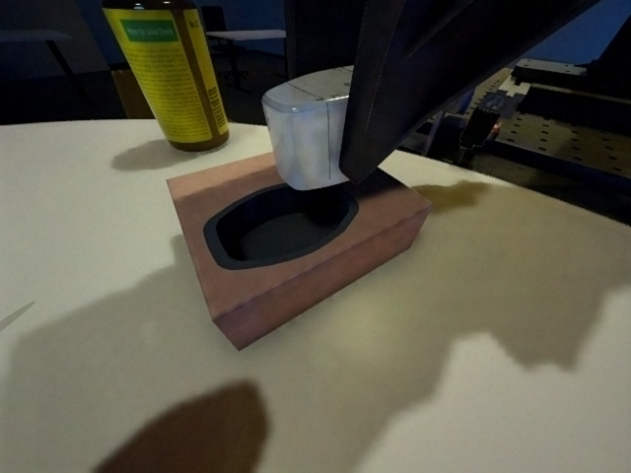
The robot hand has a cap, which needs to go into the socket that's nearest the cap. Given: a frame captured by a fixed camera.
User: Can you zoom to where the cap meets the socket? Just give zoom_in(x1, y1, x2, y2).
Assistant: zoom_in(150, 0, 440, 290)
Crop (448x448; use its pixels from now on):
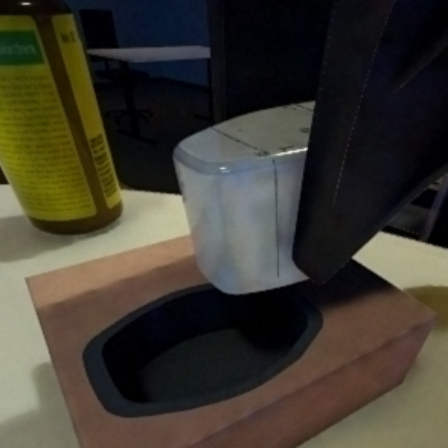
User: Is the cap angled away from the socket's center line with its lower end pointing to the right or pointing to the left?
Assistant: right
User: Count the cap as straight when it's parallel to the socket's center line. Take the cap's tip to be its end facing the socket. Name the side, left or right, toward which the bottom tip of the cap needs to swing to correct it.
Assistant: left
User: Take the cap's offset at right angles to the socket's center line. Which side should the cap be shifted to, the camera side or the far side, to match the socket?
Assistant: The camera side, 20.8 mm.
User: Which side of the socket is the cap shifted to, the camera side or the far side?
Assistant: The far side, 20.8 mm.
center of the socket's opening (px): [210, 333]
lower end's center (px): [282, 246]
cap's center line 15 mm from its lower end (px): [282, 187]
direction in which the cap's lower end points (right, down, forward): [0.07, 0.64, 0.77]
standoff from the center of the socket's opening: 11.7 mm
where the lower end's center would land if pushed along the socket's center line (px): [279, 284]
